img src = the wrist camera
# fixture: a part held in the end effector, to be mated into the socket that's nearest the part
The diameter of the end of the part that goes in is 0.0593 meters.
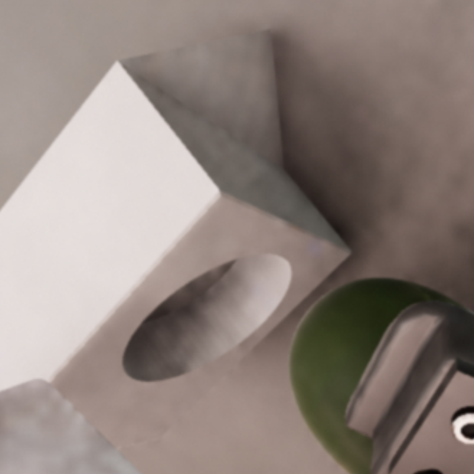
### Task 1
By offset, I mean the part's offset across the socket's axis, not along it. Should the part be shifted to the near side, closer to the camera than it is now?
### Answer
Yes
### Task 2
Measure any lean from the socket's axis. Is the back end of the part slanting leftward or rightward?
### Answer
It slants rightward.
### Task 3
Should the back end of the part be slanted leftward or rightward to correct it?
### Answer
It should be slanted leftward.
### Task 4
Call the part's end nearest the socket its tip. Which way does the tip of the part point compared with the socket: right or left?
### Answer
Left
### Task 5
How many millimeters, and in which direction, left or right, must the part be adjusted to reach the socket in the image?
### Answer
27.2 mm, left
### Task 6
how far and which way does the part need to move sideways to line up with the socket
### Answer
27.2 mm left
